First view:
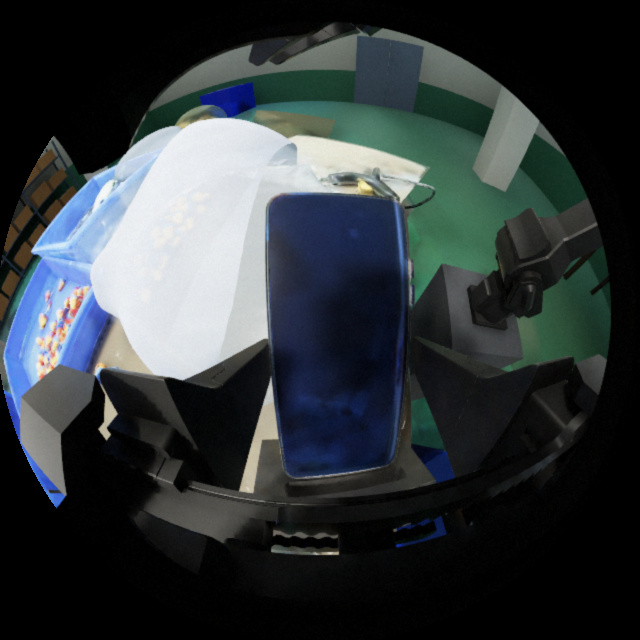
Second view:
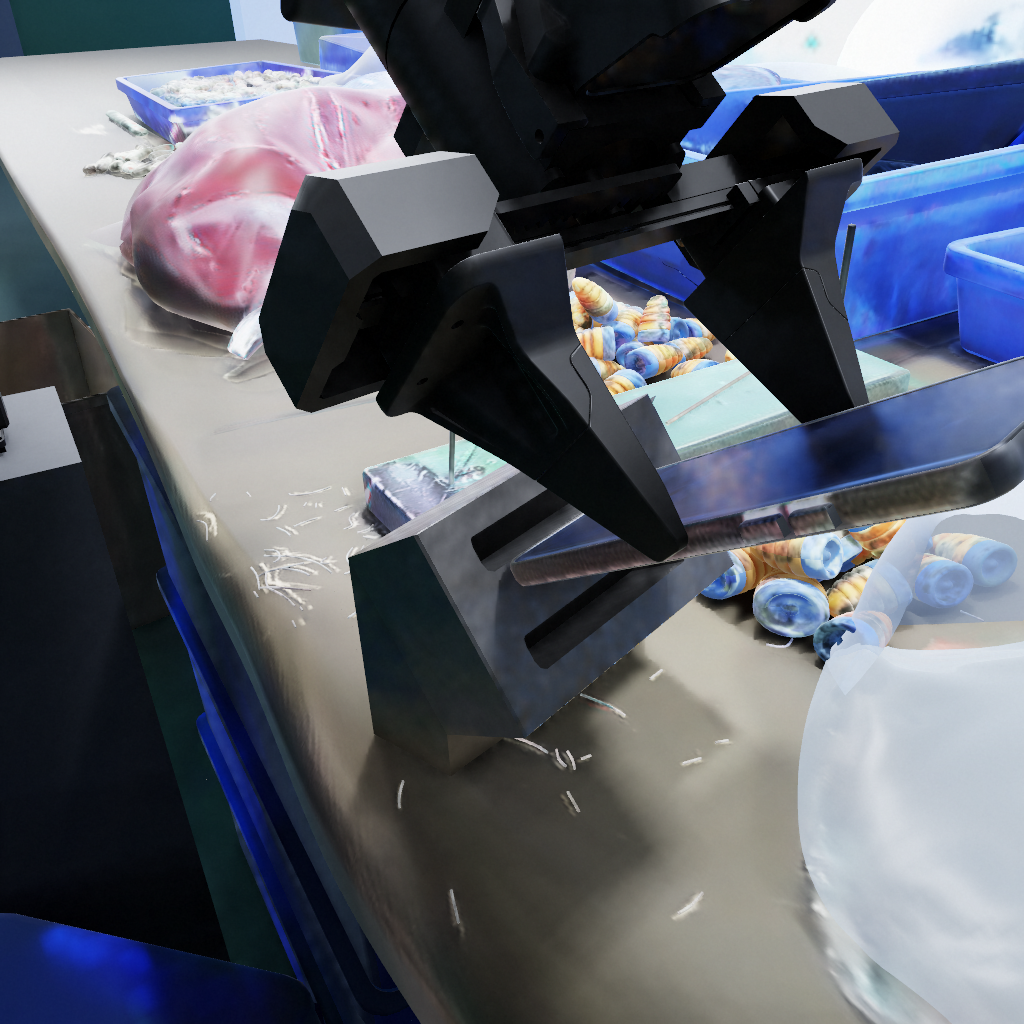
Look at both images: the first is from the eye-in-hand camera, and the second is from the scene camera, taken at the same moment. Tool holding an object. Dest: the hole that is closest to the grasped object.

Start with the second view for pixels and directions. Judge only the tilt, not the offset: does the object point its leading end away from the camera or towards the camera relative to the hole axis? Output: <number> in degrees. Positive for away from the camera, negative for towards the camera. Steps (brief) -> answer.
If it were straight, the object would be seen about 38° from end-on
It's seen about 37° from end-on
Its back end leans 38 - 37 = 1° towards the camera, so its leading end points away from the camera
Answer: 1
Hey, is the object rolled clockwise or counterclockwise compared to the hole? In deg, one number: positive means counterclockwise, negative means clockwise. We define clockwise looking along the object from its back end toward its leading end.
-1
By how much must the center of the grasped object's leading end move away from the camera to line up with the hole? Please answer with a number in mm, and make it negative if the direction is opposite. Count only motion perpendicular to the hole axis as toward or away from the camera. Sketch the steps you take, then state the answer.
The second view: leading end at [581, 527], hole at [562, 502]
The first view: leading end at [341, 471], hole at [347, 483]
Let g be the gap along the axis, d the offset away from the second view's camera, and s the offset downward in the second view
s ≈ 9.4 mm
In the second view it looks 3.6 mm out along the axis: 0.6 g + 0.8 d - 0.02 s = 3.6
In the first view it looks -4.0 mm across the axis (right is positive): -1.0 d = -4.0
Solving: g = 1.0 mm, d = 4.0 mm
Answer: -4.0
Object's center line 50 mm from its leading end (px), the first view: [342, 405]
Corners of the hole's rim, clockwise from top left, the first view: [284, 482], [400, 464], [408, 477], [284, 497]
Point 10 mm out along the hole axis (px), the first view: [347, 472]
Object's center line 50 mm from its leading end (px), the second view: [687, 500]
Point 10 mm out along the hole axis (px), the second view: [580, 496]
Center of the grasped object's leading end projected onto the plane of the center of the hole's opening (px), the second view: [580, 527]
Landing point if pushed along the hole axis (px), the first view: [341, 472]
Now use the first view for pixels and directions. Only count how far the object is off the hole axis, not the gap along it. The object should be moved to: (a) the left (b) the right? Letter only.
b
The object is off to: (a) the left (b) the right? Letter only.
a
